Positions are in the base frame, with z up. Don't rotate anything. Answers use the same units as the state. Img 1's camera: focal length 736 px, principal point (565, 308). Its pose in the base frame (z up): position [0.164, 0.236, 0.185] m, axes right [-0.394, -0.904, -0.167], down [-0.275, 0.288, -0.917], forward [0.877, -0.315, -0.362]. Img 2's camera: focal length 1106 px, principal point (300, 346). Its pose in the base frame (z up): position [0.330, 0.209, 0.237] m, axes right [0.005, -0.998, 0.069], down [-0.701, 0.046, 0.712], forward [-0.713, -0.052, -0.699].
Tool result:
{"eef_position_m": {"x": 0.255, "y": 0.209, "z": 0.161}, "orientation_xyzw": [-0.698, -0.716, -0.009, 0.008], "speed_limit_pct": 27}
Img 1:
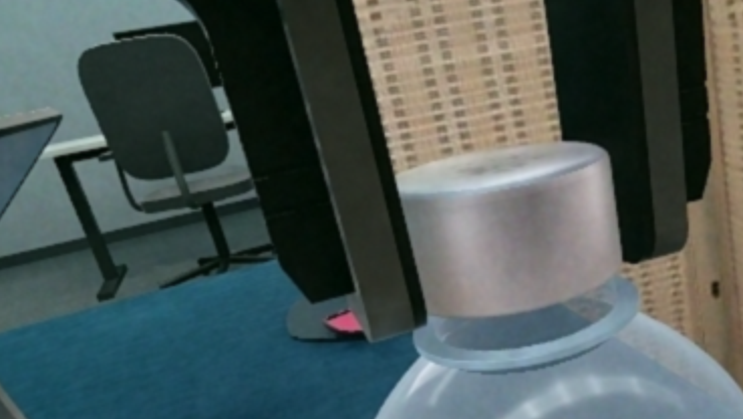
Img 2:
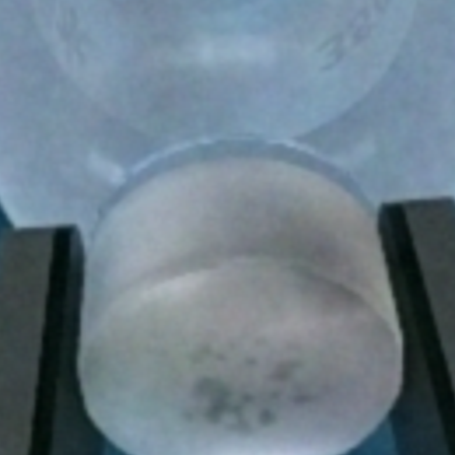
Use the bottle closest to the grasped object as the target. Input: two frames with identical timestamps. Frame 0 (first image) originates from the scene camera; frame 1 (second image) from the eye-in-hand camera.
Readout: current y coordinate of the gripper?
0.209
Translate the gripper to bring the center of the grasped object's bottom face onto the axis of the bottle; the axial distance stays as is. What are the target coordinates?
{"x": 0.253, "y": 0.209, "z": 0.161}
